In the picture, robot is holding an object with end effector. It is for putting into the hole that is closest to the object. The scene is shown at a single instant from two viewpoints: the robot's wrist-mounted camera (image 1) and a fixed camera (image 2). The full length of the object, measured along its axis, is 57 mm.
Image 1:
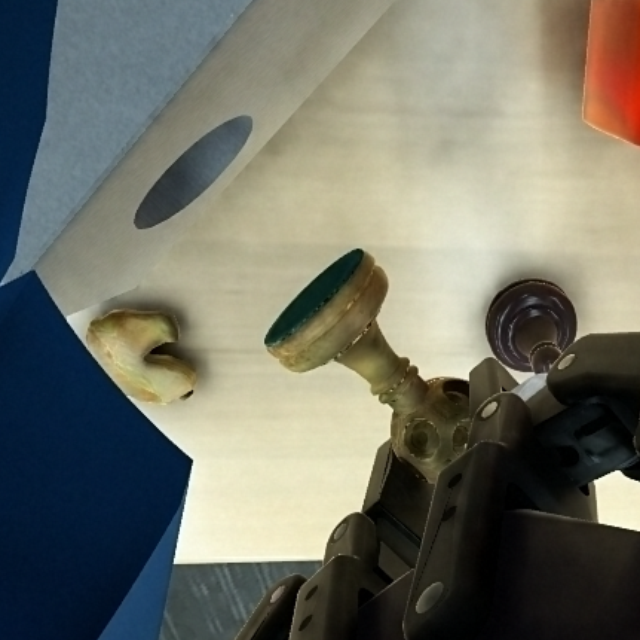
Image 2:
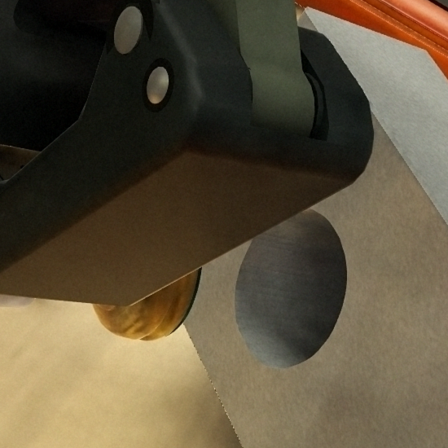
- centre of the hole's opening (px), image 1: (195, 173)
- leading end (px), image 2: (165, 258)
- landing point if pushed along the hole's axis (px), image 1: (193, 170)
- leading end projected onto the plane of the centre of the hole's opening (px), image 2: (297, 282)
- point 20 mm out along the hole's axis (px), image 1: (265, 246)
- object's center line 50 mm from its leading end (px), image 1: (455, 444)
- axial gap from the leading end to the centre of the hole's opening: 34.0 mm
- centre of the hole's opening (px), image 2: (288, 288)

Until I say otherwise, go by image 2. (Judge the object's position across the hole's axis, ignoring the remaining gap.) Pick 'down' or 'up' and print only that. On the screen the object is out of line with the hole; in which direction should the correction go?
down

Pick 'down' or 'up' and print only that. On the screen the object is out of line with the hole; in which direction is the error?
up
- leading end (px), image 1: (311, 295)

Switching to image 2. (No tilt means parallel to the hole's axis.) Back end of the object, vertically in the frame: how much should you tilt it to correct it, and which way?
6°, up

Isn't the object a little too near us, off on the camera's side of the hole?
Yes

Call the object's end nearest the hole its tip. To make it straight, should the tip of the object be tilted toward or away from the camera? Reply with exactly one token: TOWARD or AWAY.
AWAY

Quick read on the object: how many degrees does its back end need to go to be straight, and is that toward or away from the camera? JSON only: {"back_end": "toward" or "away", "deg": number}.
{"back_end": "toward", "deg": 9}
